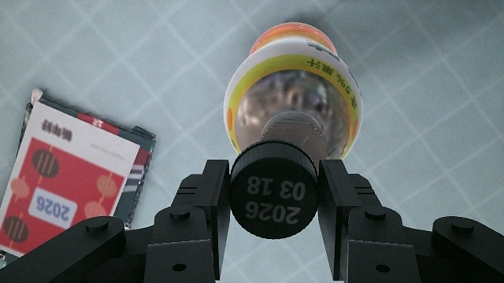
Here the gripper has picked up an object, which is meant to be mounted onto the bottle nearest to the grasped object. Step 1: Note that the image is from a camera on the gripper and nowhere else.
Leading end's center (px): (273, 180)
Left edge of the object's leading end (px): (229, 179)
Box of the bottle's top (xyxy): [258, 122, 326, 186]
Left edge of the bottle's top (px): (257, 153)
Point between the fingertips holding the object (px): (274, 194)
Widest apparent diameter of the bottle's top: 68 px
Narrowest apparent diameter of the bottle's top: 63 px
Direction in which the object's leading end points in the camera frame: [0.03, -0.31, 0.95]
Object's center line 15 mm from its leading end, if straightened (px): (272, 198)
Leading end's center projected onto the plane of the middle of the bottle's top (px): (274, 167)
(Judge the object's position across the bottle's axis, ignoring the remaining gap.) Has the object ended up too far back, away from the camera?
Yes
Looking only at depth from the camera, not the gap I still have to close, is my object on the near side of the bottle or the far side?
It's on the far side.
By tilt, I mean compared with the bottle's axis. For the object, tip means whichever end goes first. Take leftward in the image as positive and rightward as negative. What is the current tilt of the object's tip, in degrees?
2.6°
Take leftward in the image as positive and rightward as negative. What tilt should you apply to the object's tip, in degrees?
-2.6°
